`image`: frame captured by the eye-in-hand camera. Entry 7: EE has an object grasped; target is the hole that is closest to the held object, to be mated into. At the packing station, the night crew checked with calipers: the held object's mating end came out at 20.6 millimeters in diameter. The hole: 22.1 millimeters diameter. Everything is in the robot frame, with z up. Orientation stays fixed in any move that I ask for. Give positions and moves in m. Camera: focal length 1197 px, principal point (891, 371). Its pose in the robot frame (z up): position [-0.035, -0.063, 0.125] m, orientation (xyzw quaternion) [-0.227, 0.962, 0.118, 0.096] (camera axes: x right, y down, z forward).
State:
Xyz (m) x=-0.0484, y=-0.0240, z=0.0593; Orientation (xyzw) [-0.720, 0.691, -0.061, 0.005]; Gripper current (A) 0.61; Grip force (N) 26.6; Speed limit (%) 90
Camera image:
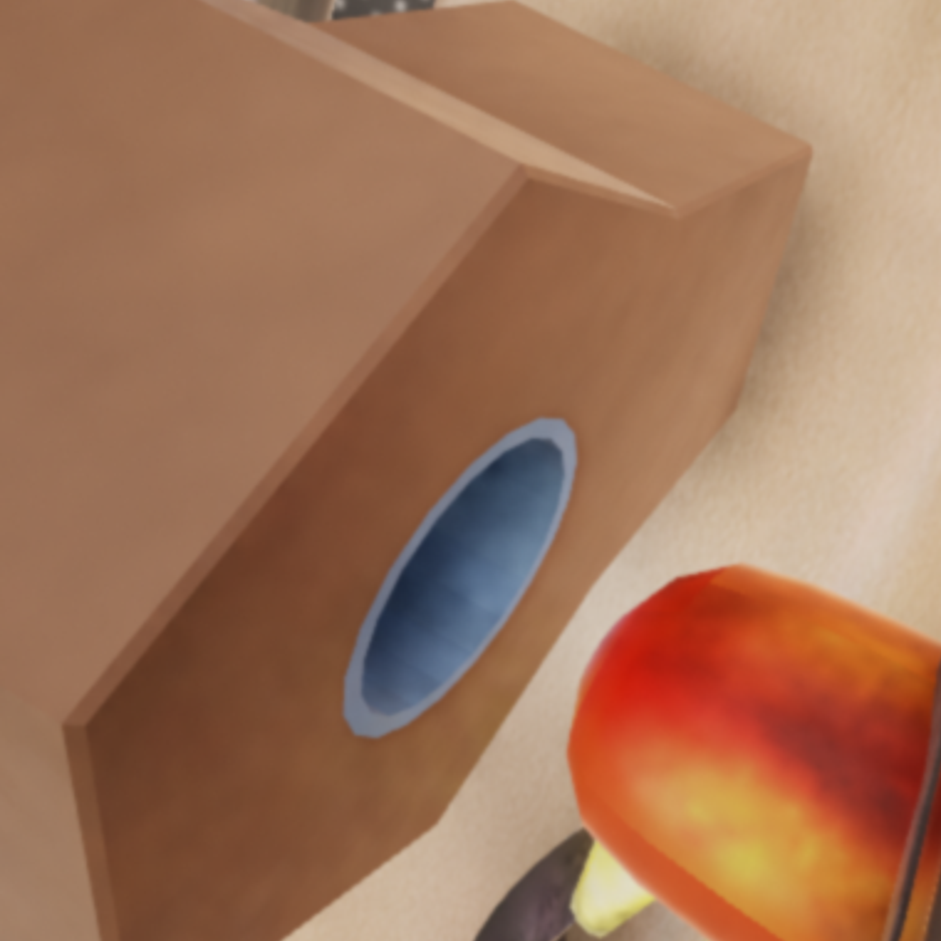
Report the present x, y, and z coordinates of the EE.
x=-0.0484, y=-0.0240, z=0.0593
